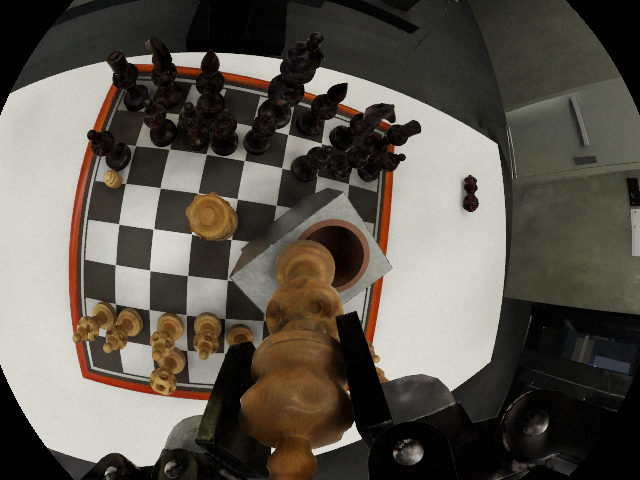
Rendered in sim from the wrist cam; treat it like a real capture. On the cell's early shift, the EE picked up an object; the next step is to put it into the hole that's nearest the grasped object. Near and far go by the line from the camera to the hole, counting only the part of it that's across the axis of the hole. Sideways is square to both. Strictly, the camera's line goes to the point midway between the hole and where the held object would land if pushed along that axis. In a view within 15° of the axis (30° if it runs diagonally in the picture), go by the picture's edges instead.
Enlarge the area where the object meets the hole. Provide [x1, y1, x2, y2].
[130, 170, 420, 460]
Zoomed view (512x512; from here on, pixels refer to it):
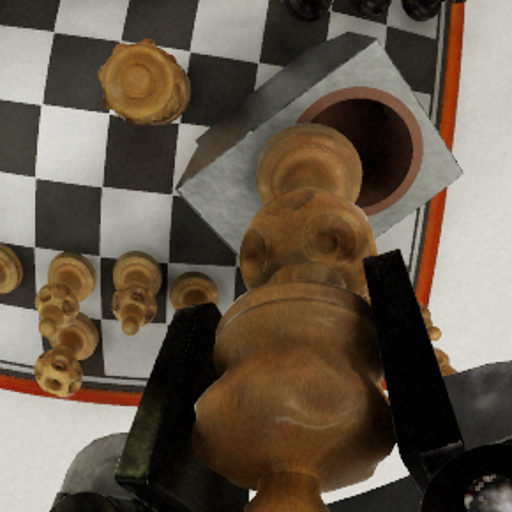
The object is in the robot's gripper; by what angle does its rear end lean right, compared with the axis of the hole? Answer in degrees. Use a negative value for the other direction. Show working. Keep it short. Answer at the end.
Leading end at (308, 172)
50 mm back along its center line: (310, 253)
If it were straight, that would be at (328, 251)
The difference has a component of 16.9 px left
At about 4.31 px/mm, that's 16.9 / 4.31 = 3.9 mm
Its rear end leans asin(3.9 / 50) = 4° that way, so its leading end points right
Answer: -4
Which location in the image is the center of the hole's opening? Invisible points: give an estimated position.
(357, 156)
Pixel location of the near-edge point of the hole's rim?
(336, 102)
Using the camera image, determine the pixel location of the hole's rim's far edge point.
(375, 204)
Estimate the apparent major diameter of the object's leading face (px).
104 px
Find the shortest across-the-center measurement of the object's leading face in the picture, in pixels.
96 px
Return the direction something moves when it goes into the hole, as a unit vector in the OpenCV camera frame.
[-0.15, -0.25, 0.96]
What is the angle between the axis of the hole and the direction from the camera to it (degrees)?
22°
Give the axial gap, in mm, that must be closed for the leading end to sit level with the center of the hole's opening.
2.5 mm
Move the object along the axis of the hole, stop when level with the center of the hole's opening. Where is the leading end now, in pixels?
(308, 169)
